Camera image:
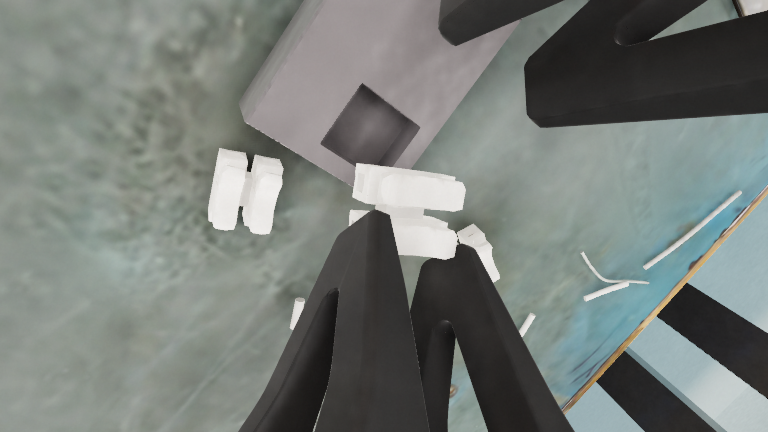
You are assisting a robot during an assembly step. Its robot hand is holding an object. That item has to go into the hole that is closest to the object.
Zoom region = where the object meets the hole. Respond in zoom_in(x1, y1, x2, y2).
zoom_in(170, 50, 460, 340)
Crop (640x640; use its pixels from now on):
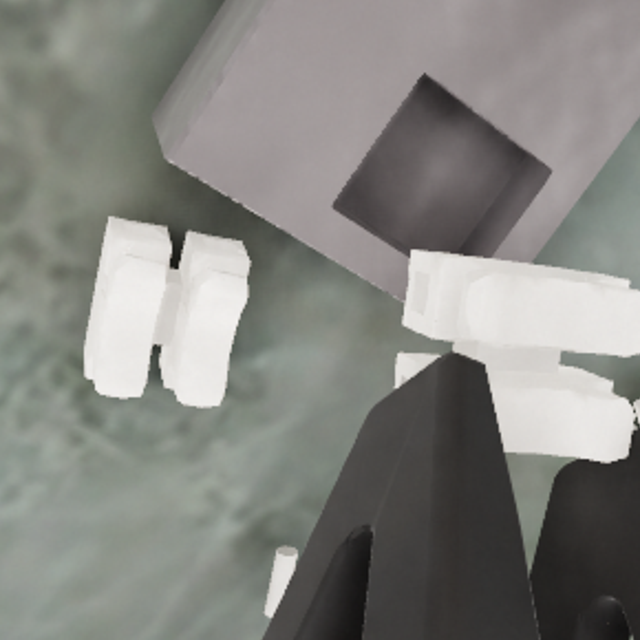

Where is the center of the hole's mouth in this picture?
[445, 188]

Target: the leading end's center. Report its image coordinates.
[489, 346]

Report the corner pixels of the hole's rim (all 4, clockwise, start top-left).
[424, 70], [554, 171], [465, 293], [329, 207]

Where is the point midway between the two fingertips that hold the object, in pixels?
[524, 417]

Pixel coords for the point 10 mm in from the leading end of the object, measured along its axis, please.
[537, 365]

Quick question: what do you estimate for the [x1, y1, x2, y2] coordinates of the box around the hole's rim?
[329, 70, 554, 293]

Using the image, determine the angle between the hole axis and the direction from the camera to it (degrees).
25.1°

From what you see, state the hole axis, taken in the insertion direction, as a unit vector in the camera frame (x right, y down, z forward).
[-0.34, -0.44, 0.83]

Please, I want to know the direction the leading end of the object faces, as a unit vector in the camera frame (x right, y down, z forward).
[-0.41, -0.18, 0.89]

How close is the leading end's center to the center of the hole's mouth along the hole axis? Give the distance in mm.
27.1 mm

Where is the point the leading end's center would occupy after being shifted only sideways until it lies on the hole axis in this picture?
[534, 270]

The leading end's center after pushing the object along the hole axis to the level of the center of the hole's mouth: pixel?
[410, 251]

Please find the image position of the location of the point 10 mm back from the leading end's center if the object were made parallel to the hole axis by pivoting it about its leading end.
[528, 393]

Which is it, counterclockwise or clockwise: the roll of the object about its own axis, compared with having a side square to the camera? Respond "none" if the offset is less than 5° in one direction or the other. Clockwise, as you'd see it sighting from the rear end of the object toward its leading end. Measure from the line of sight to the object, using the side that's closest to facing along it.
counterclockwise

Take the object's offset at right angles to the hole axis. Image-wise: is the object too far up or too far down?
Too far down

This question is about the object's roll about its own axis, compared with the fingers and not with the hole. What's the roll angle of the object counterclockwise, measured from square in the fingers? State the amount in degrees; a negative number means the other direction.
15.0

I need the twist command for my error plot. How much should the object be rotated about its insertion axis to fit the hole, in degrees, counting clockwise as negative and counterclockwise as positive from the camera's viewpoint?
-23.8°

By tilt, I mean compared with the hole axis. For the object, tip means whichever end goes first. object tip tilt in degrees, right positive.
-5.1

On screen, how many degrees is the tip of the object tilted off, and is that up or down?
14.7°, down

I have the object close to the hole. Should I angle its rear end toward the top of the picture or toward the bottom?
Bottom
